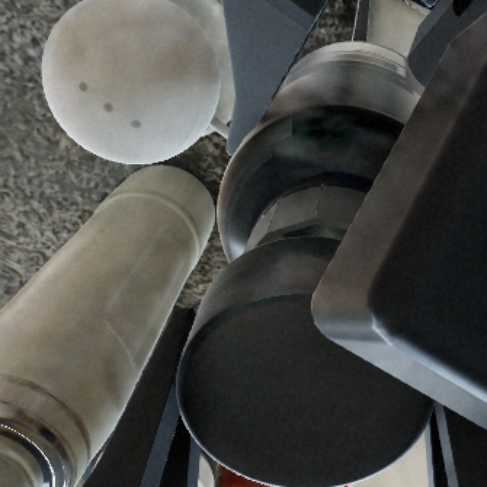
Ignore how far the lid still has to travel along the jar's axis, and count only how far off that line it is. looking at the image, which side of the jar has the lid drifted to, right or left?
left

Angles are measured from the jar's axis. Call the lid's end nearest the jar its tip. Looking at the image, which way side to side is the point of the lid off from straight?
Left

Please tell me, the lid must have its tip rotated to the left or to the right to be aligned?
To the right.

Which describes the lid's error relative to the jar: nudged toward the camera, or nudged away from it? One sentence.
It's nudged away from the camera.

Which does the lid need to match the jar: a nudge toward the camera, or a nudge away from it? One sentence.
It needs a nudge toward the camera.
